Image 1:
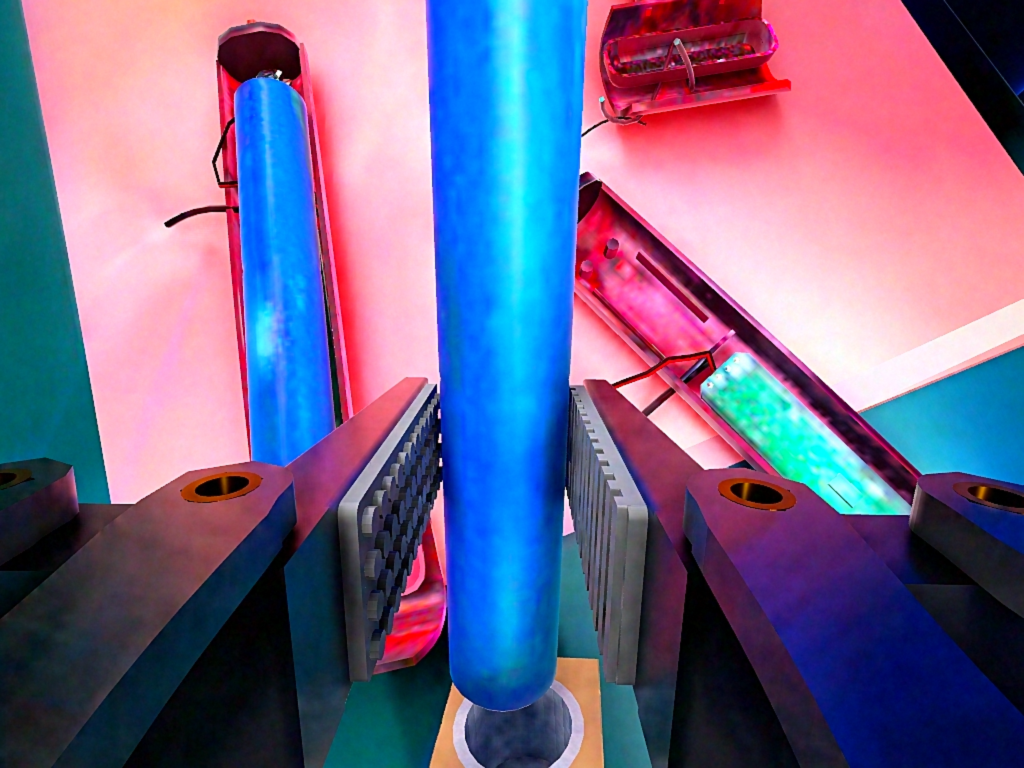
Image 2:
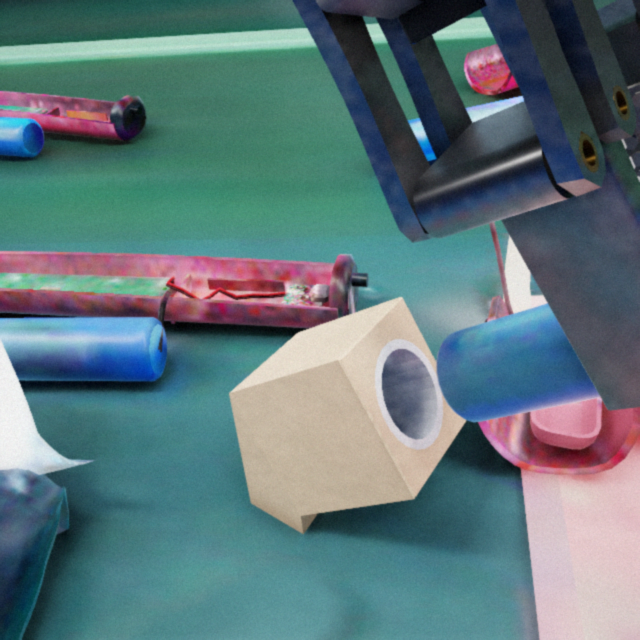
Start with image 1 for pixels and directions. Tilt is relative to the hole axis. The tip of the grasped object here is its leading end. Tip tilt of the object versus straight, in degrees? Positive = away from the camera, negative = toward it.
+3°

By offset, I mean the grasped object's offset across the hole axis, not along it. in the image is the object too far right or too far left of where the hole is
too far left

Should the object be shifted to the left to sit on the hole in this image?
No

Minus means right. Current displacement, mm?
2 mm

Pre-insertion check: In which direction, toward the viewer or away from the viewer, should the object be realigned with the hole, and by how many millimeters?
Toward the viewer, 1 mm

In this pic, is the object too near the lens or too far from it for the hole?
Too far

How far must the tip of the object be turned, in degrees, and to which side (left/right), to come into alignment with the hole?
4 degrees, right

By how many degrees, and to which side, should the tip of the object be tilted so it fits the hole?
4° to the right
